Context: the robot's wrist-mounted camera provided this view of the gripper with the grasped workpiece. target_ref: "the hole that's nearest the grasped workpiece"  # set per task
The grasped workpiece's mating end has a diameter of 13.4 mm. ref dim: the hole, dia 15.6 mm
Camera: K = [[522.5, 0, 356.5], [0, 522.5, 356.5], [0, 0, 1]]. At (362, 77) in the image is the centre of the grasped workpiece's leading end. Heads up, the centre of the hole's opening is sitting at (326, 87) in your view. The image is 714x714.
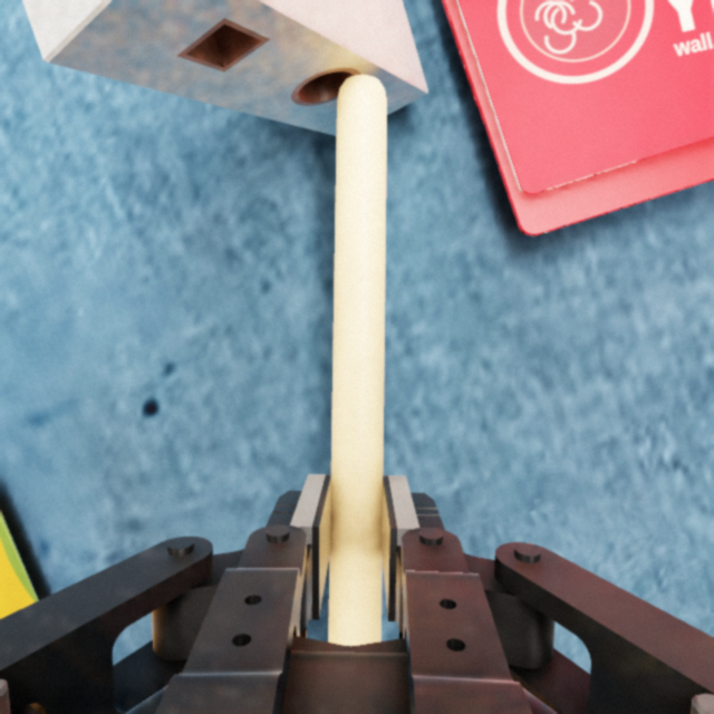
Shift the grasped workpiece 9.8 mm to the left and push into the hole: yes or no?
No. Swing the grasped workpiece's rear end 18 deg to the right, pivoting on its leading end. Then make that move, and push it straight in.
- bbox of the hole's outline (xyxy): [297, 71, 354, 102]
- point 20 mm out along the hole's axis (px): (348, 162)
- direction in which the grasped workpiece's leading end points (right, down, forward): [0.01, -0.99, -0.11]
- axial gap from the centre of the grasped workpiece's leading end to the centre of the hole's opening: 0.8 mm
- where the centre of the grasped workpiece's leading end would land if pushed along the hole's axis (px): (361, 74)
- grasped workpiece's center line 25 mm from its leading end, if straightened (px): (390, 171)
